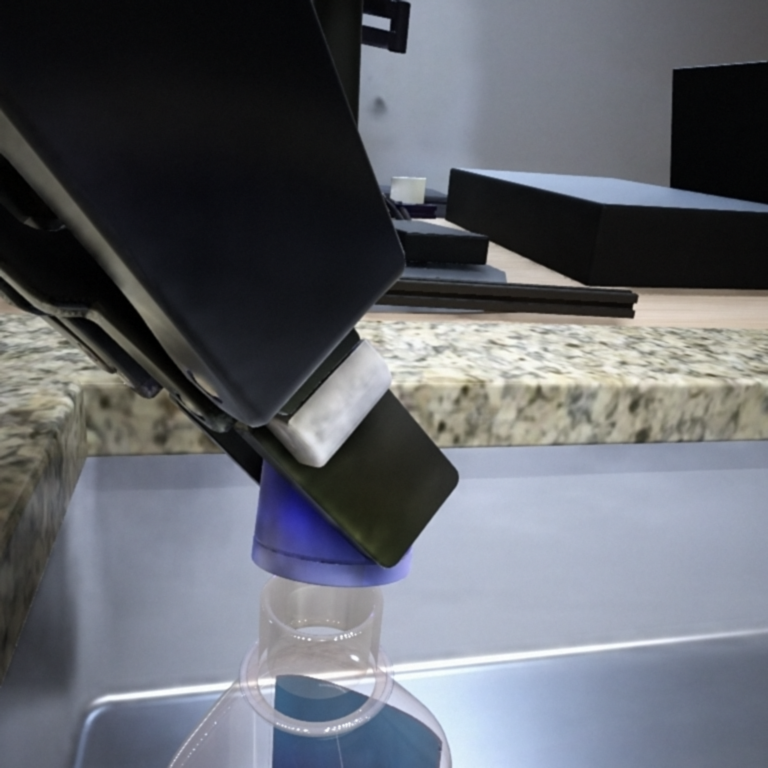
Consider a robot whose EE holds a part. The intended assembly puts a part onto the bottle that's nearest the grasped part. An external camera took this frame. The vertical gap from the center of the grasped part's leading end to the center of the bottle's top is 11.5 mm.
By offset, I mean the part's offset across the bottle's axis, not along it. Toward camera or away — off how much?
4 mm toward the camera.

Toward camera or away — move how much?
4 mm away from the camera.

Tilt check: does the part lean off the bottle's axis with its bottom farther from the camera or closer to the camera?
closer

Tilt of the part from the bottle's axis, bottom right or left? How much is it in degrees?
2.2 deg left
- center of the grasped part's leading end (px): (331, 562)
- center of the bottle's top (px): (322, 597)
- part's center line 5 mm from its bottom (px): (334, 536)
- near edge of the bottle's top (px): (318, 641)
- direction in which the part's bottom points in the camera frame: [-0.11, 0.99, 0.01]
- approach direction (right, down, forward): [-0.09, 0.93, 0.36]
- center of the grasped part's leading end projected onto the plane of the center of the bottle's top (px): (327, 610)
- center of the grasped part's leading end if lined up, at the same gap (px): (325, 549)
